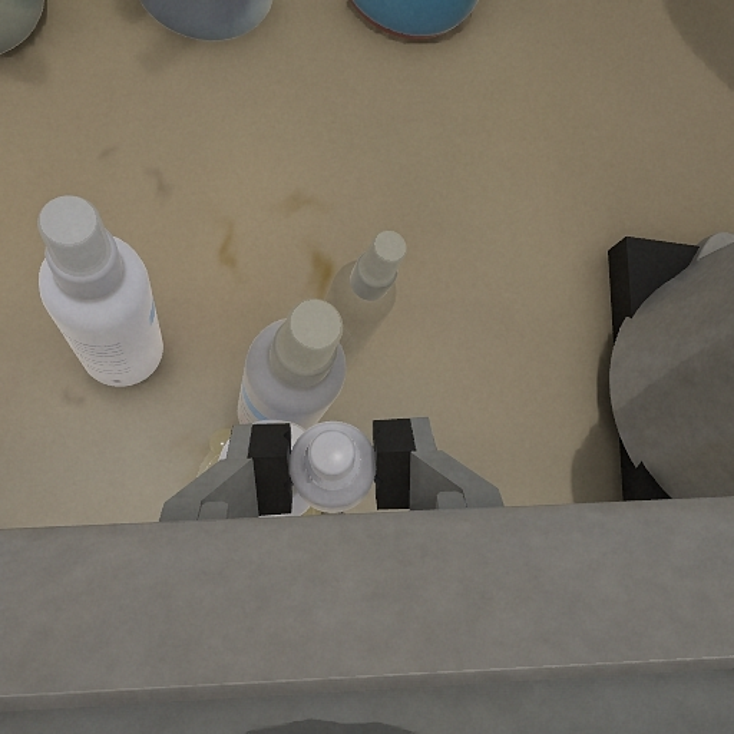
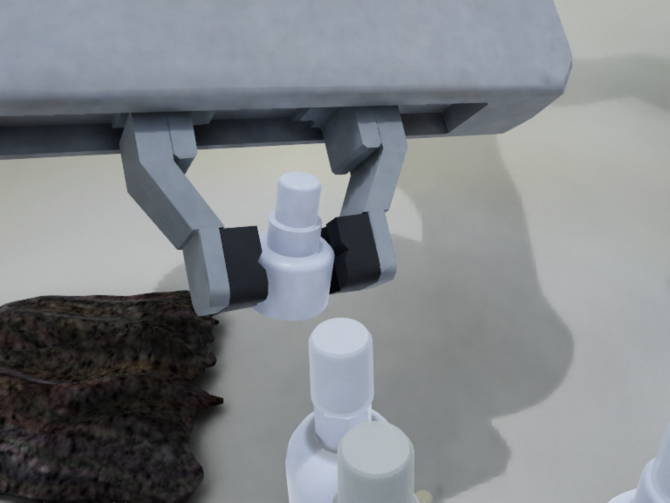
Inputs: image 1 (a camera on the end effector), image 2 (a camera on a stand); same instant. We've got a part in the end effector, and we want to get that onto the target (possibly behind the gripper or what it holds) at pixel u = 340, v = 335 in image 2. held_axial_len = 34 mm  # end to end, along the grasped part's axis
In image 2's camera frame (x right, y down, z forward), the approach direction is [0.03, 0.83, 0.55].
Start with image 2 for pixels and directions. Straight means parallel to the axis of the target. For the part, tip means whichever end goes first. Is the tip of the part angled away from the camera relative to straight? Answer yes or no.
no

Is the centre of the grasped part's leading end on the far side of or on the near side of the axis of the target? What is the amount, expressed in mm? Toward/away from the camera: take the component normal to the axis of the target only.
3 mm to the far side

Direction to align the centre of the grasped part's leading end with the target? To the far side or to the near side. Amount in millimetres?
3 mm to the near side

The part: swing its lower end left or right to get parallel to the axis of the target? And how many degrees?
9.4° right
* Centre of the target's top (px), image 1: (285, 450)
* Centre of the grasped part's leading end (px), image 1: (333, 471)
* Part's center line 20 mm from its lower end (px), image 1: (332, 460)
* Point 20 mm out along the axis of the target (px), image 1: (292, 438)
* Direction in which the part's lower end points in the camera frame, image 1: [-0.04, 0.27, 0.96]
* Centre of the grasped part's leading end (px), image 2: (286, 296)
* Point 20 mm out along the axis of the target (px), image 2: (338, 275)
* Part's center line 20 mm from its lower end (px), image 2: (294, 230)
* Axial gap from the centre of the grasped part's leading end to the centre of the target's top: 12 mm
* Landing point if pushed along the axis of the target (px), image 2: (290, 332)
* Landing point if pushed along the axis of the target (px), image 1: (326, 476)

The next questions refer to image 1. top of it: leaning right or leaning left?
left

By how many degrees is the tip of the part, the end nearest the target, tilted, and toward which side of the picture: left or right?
9.9° to the right

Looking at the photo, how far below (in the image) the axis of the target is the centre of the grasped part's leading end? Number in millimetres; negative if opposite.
7
